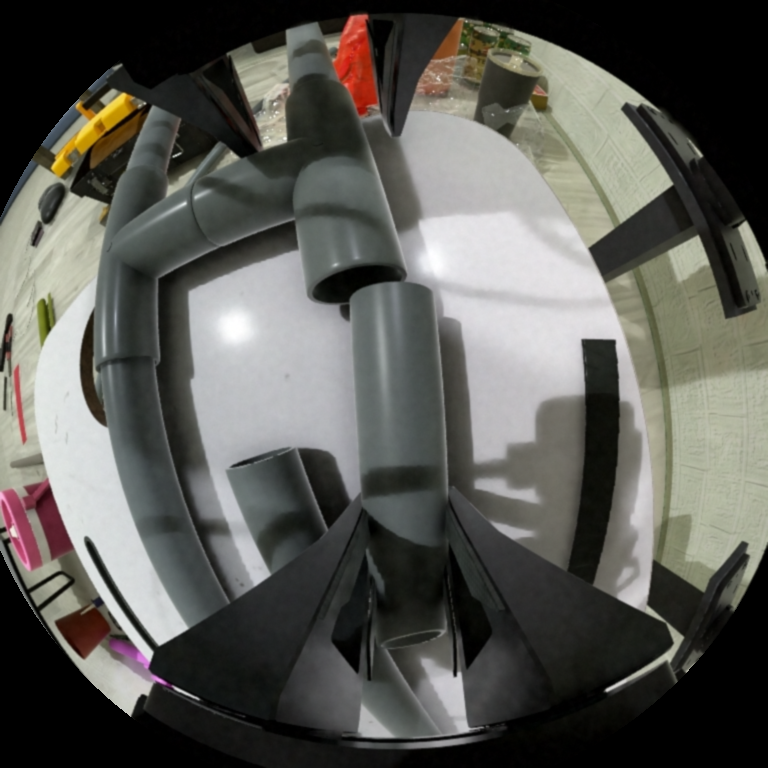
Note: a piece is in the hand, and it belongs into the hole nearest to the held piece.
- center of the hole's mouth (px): [357, 285]
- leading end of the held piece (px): [391, 298]
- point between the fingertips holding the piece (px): [405, 505]
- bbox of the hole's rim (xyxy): [313, 265, 400, 302]
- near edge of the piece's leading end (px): [390, 281]
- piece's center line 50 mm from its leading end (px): [402, 460]
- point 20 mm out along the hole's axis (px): [370, 347]
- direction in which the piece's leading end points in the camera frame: [-0.06, -1.00, 0.07]
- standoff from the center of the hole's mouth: 5.8 mm
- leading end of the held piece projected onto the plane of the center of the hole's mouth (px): [387, 281]
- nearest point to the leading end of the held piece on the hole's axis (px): [361, 302]
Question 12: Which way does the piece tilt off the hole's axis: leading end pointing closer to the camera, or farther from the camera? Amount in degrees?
farther, 3°
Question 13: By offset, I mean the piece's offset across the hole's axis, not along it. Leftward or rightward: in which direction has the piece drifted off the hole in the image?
Rightward
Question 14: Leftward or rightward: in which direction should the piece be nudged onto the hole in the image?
Leftward
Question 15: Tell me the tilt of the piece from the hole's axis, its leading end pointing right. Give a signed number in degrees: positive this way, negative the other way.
9
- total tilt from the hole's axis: 9°
